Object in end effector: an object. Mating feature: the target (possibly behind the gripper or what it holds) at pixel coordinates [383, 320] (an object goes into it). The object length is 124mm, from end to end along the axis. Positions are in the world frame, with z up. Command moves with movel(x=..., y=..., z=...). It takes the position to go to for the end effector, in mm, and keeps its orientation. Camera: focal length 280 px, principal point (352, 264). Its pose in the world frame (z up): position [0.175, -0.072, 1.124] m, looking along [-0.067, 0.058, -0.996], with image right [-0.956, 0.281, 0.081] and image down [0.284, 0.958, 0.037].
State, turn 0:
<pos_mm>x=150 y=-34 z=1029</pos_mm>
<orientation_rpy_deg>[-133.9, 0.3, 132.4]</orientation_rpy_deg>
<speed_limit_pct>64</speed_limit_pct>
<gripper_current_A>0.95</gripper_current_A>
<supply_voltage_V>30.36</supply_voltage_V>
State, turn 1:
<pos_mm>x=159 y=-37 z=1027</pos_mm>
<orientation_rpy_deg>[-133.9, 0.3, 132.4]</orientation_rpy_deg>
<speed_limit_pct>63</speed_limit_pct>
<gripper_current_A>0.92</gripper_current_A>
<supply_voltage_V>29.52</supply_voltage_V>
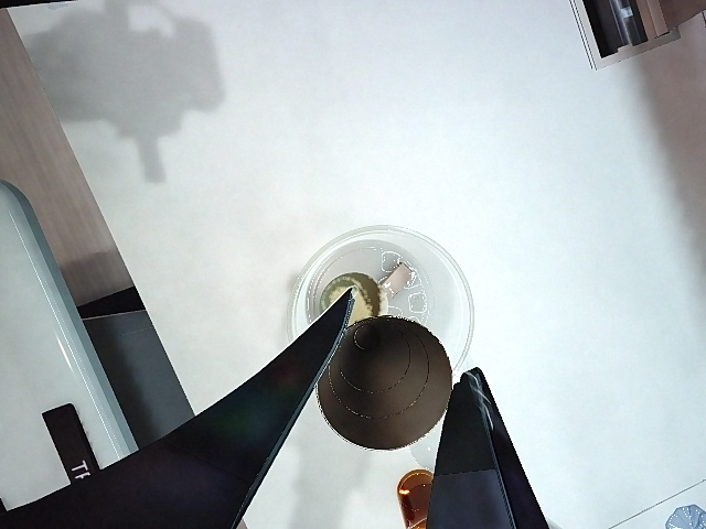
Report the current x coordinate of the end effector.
159 mm
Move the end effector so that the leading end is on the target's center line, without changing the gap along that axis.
movel(x=139, y=-17, z=1027)
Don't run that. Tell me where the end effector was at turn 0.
x=150 y=-34 z=1029
